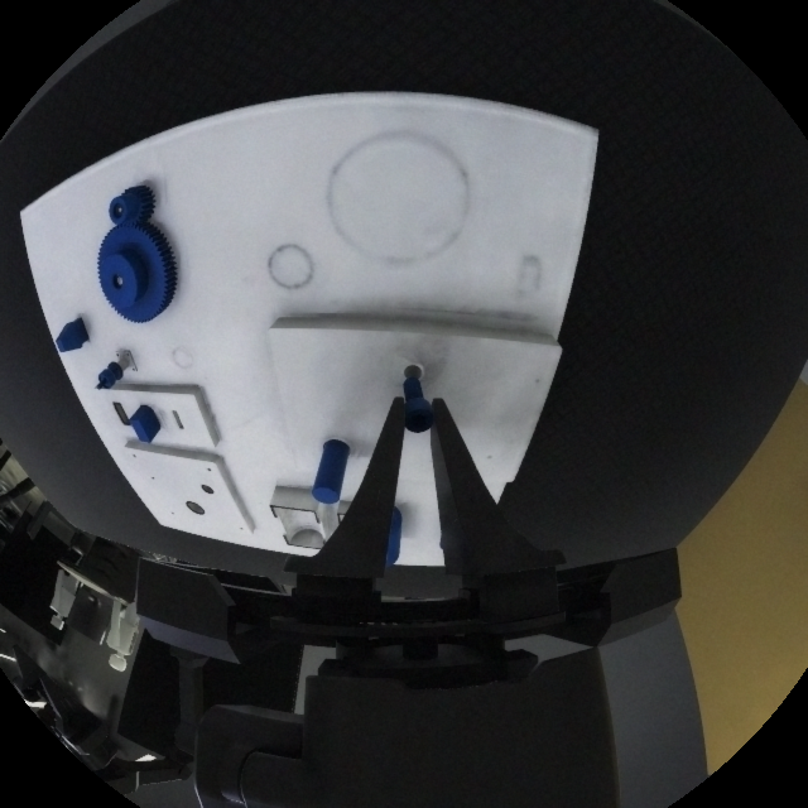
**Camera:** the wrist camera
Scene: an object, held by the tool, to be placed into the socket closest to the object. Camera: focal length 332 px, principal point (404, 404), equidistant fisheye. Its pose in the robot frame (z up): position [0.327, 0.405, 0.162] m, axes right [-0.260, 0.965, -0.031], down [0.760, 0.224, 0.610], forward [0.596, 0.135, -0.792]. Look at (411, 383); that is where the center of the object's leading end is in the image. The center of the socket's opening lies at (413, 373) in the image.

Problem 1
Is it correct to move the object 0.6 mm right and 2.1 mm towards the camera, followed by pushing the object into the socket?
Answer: Not yet. That move goes the wrong way. Tilt the object's tail end 7° left, pivoting on its leading end. Move the object 0.6 mm right and 2.1 mm away from the camera. Then slide it straight in.
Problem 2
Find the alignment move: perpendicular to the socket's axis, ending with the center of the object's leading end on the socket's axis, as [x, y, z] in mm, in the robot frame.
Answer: [1.9, 1.1, 0.0]
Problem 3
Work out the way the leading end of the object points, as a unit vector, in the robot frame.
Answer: [0.05, -0.11, -0.99]
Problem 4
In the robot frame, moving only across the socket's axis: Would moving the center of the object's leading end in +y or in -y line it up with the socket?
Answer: +y
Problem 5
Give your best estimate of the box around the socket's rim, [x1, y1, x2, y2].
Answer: [404, 365, 421, 380]
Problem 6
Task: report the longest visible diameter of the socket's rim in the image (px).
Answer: 17 px
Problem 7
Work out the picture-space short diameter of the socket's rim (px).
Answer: 15 px
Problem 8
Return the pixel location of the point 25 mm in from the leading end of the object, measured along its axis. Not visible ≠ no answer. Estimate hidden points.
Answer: (418, 416)
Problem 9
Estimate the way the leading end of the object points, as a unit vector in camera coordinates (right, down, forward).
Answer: [-0.09, -0.59, 0.80]
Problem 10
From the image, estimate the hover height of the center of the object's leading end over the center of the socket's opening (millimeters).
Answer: 12.9 mm
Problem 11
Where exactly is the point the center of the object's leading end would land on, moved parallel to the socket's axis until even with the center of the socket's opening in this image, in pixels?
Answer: (411, 369)
